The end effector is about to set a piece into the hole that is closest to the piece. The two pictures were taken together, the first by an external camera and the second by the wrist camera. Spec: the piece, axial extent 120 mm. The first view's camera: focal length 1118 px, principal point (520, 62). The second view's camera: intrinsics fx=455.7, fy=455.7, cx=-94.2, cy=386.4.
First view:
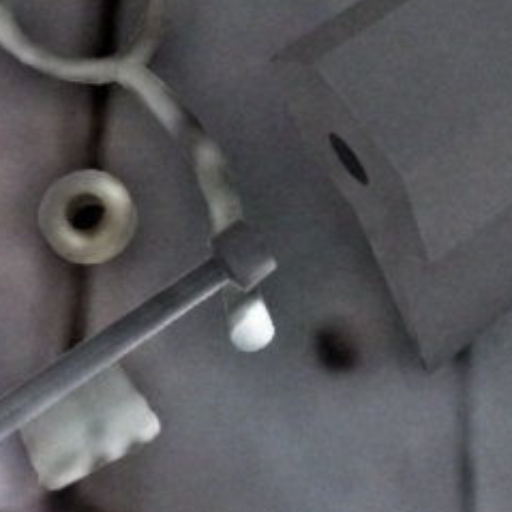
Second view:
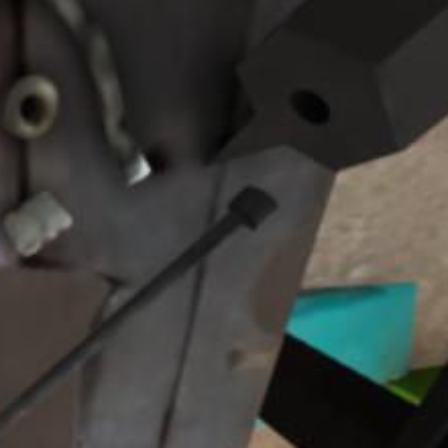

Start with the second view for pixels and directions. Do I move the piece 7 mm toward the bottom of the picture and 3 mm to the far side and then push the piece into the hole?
Not yet. That move goes the wrong way. Shift the piece 7 mm toward the top of the picture and 3 mm to the far side. Then push it straight in.
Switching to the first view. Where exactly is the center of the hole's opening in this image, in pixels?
(348, 158)
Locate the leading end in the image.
(257, 242)
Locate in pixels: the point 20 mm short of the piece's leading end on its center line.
(105, 348)
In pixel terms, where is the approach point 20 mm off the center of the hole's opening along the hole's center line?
(216, 250)
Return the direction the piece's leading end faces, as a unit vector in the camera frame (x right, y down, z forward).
[0.74, -0.52, 0.44]
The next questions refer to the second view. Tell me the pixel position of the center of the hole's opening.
(309, 107)
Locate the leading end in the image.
(261, 197)
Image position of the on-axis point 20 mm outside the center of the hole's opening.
(213, 191)
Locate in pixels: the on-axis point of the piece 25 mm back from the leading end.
(153, 292)
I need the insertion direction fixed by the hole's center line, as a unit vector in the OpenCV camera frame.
[0.67, -0.65, -0.34]
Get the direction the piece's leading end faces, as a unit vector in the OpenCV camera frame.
[0.67, -0.68, -0.32]
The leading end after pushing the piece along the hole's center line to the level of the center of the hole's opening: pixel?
(347, 124)
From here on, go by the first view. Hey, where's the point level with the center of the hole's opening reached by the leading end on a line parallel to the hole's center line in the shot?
(369, 163)
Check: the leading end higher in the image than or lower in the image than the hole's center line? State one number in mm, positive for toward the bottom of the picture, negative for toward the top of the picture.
2
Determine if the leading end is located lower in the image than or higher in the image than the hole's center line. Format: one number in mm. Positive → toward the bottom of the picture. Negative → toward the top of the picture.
2
